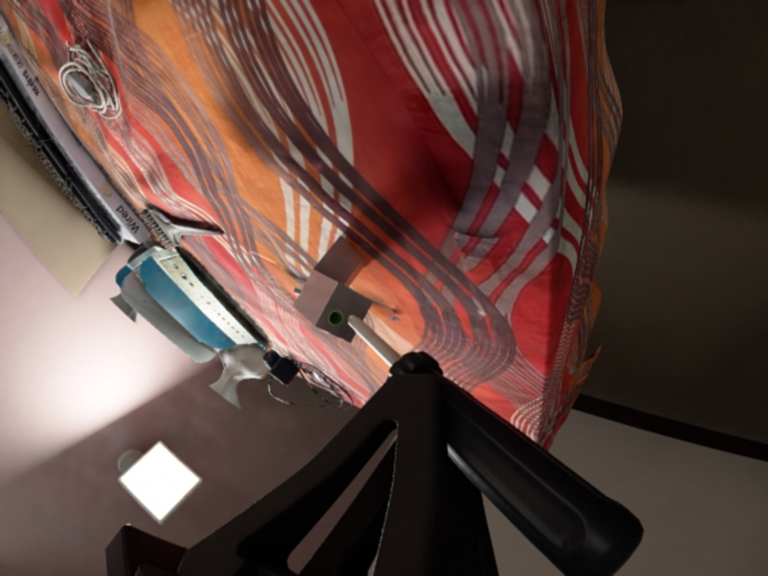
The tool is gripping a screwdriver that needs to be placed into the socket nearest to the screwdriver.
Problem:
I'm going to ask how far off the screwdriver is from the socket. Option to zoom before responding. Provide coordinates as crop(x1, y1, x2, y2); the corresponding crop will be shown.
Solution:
crop(310, 260, 410, 360)
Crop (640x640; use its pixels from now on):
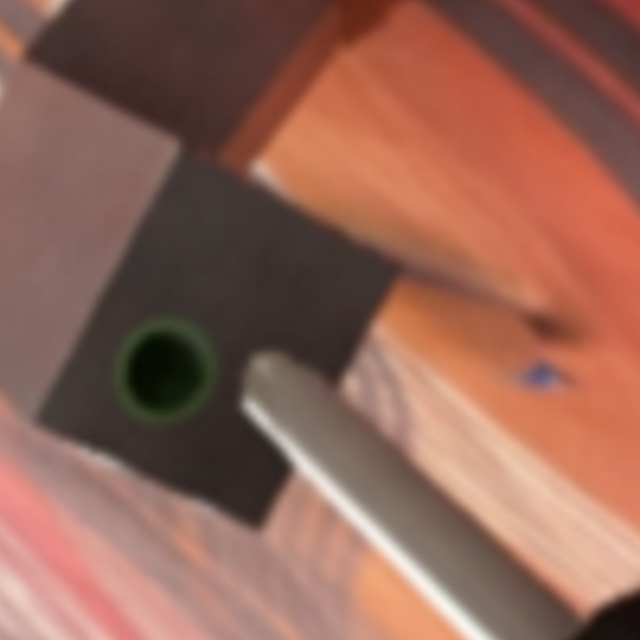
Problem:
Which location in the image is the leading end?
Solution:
(256, 364)
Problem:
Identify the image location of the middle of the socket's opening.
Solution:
(165, 371)
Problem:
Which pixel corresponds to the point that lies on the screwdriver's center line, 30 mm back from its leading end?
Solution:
(481, 584)
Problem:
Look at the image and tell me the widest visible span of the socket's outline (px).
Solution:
86 px
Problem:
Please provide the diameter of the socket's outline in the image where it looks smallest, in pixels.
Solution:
79 px
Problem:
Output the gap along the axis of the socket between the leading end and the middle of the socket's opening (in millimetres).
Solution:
12.5 mm
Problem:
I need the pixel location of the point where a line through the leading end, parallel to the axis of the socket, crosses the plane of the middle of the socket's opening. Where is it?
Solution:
(187, 316)
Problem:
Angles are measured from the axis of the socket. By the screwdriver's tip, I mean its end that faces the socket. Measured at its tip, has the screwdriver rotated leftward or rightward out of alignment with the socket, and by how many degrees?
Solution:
Leftward, 1.5°
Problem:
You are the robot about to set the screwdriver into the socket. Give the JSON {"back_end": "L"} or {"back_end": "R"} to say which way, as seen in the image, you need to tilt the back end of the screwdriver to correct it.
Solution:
{"back_end": "L"}
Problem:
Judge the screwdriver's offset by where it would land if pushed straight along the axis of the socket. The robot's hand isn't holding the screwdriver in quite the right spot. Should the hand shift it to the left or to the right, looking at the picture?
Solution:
It should shift it to the left.
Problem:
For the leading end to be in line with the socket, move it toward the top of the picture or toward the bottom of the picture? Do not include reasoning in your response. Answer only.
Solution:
down
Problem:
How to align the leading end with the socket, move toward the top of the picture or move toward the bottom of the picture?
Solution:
down
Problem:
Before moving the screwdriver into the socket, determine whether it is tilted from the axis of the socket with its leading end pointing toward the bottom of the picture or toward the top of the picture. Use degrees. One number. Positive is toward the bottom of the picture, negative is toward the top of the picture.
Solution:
-8.3
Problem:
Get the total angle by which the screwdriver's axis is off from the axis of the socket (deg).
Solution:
8.4°
